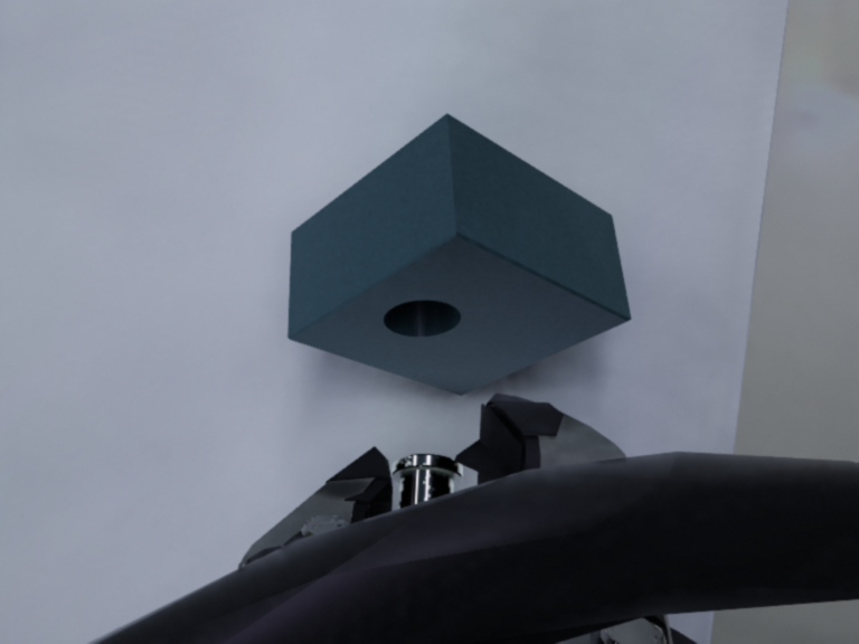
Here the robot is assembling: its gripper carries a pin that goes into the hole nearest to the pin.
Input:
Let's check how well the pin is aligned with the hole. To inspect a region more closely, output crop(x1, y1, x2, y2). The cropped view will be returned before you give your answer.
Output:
crop(280, 240, 570, 530)
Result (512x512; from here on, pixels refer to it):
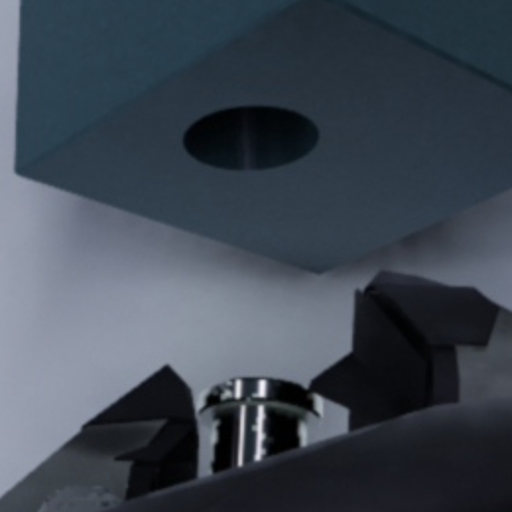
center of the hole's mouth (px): (251, 139)
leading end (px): (260, 398)
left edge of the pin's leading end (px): (198, 395)
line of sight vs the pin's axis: 71 deg
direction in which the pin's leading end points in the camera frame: [0.04, -0.87, 0.49]
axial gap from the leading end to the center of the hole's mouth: 33.0 mm
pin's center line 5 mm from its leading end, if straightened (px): (262, 436)
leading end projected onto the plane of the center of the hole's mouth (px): (249, 165)

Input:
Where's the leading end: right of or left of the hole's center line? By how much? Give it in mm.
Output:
0.5 mm left

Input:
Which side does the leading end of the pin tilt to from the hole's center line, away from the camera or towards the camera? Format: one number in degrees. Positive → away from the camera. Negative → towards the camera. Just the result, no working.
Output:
1

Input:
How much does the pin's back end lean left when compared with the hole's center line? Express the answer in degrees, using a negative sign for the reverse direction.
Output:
5

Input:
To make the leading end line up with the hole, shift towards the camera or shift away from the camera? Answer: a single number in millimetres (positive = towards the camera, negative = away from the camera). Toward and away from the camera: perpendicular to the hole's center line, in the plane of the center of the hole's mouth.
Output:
7.6

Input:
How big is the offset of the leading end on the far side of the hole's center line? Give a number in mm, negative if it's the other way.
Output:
7.6
